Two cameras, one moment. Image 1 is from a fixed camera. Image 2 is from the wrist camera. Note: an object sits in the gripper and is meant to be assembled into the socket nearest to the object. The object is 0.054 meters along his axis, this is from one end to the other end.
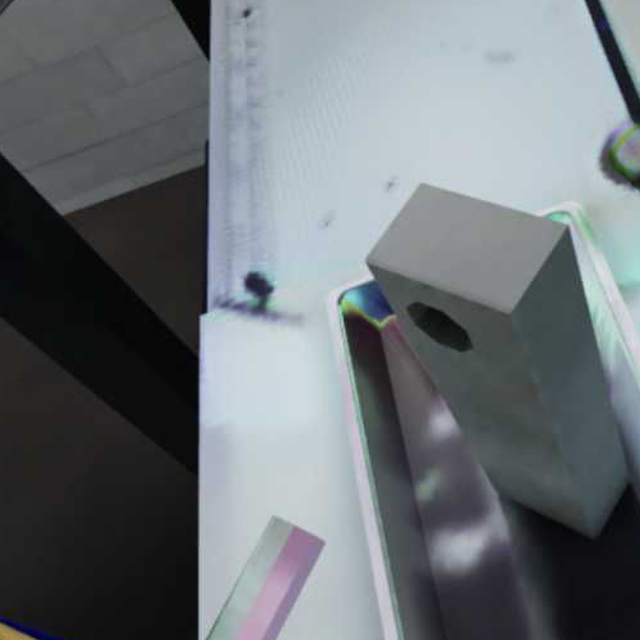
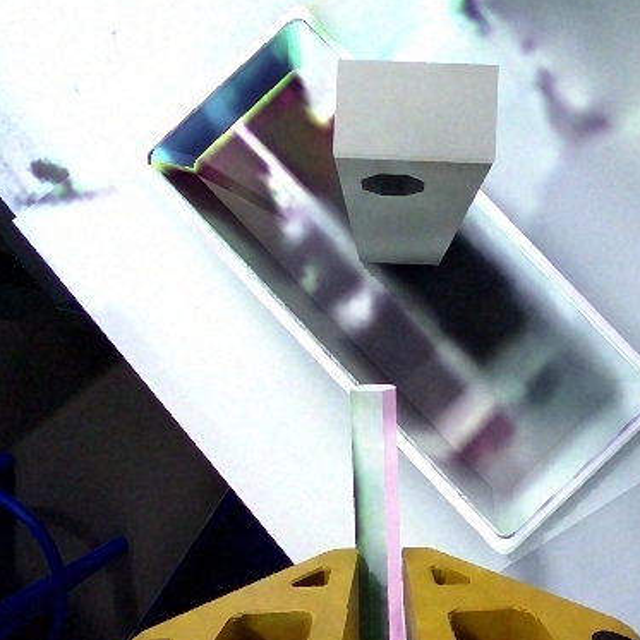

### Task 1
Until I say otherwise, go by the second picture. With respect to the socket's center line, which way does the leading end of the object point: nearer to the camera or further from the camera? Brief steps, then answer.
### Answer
Leading end at (372, 387)
30 mm back along its center line: (378, 563)
If it were straight, that would be at (364, 571)
The difference has a component of 7.2 px further from the camera
At about 2.3 px/mm, that's 7.2 / 2.3 = 3.1 mm
Its rear end leans asin(3.1 / 30) = 6° that way, so its leading end points nearer to the camera
Answer: Nearer
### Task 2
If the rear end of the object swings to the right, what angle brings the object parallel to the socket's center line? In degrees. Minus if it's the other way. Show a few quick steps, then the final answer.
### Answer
Leading end at (372, 387)
30 mm back along its center line: (378, 563)
If it were straight, that would be at (364, 571)
The difference has a component of 13.4 px to the right
At about 6.02 px/mm, that's 13.4 / 6.02 = 2.2 mm
Its rear end leans asin(2.2 / 30) = 4° that way, so its leading end points to the left
Answer: -4
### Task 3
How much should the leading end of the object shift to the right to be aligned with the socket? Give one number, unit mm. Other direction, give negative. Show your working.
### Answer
Leading end at (372, 387), socket at (392, 185)
Gap along the axis ≈ 32.9 mm
Pushed straight in, it lands at (381, 189)
Its miss has a component of 11.6 px to the left
Scale that way ≈ 6.08 px/mm
Offset = 11.6 / 6.08 = 1.9 mm
Answer: 1.9
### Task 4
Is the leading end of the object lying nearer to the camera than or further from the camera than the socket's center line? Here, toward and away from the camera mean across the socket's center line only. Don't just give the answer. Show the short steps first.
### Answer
The second picture: leading end at (372, 387), socket at (392, 185)
The first picture: leading end at (299, 528), socket at (439, 327)
Let g be the gap along the axis, d the offset away from the second picture's camera, and s the offset to the right in the second picture
s ≈ -1.9 mm
In the second picture it looks 31.9 mm out along the axis: 0.95 g + 0.33 d = 31.9
In the first picture it looks -0.4 mm across the axis (right is positive): 0.54 d + 0.84 s = -0.4
Solving: g = 32.8 mm, d = 2.2 mm
Answer: Further
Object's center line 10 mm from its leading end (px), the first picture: (262, 598)
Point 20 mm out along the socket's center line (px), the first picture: (359, 445)
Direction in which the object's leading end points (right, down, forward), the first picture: [0.44, -0.87, 0.22]
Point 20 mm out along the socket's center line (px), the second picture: (387, 308)
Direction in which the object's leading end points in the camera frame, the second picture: [-0.03, -1.00, -0.08]
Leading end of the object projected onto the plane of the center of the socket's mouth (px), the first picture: (433, 332)
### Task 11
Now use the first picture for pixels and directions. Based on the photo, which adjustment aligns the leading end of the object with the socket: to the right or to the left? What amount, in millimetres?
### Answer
Right, 0.4 mm
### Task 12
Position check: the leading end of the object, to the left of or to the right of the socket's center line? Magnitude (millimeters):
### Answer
Left, 0.4 mm
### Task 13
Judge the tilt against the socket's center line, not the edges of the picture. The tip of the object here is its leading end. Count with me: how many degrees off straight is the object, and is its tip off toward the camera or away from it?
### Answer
3 degrees, toward the camera.
